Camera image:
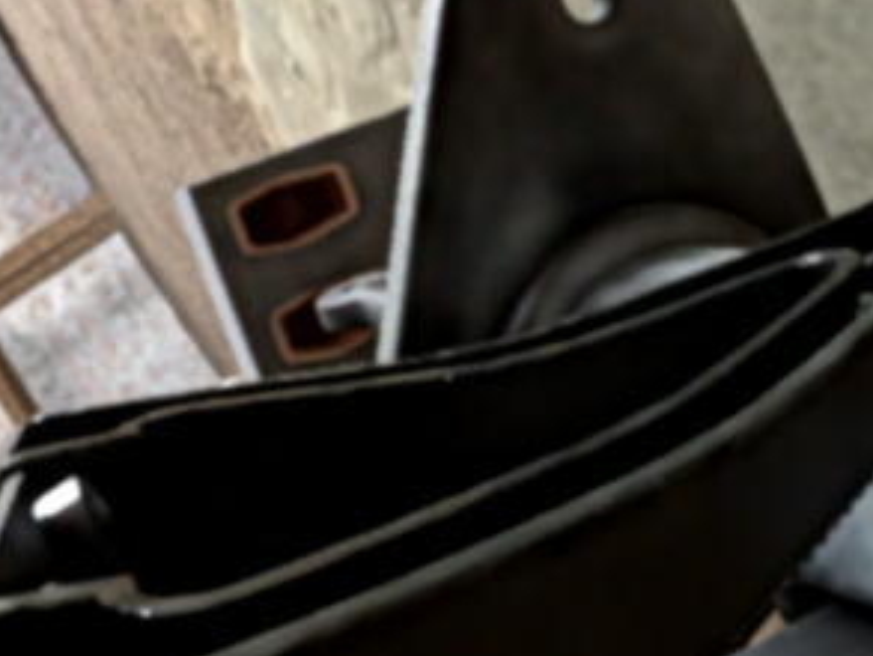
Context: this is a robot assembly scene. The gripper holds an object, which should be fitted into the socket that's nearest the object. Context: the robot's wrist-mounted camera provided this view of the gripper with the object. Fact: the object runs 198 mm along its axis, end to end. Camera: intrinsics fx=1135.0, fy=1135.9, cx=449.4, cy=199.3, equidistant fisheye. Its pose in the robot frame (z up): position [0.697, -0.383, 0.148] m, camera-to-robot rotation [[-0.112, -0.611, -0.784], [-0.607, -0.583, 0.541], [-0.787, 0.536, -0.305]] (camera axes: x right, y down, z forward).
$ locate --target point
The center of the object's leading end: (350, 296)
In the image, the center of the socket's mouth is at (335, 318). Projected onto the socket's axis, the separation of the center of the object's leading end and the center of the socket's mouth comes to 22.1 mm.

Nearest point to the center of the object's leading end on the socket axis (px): (360, 323)
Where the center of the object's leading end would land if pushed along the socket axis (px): (326, 293)

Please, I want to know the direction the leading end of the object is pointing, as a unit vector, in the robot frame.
[-0.70, 0.71, 0.04]

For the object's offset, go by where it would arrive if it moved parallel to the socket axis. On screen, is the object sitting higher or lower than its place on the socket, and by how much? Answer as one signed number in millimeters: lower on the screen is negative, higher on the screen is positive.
+5.4 mm

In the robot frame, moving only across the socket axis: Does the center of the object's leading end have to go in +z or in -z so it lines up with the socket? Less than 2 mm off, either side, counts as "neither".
neither

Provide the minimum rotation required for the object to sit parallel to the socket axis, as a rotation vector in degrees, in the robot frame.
[-1, -2, 3]

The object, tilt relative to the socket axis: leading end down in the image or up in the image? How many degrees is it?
Up, 1°

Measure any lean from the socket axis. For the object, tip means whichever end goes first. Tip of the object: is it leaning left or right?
Left.

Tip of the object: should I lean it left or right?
Right.
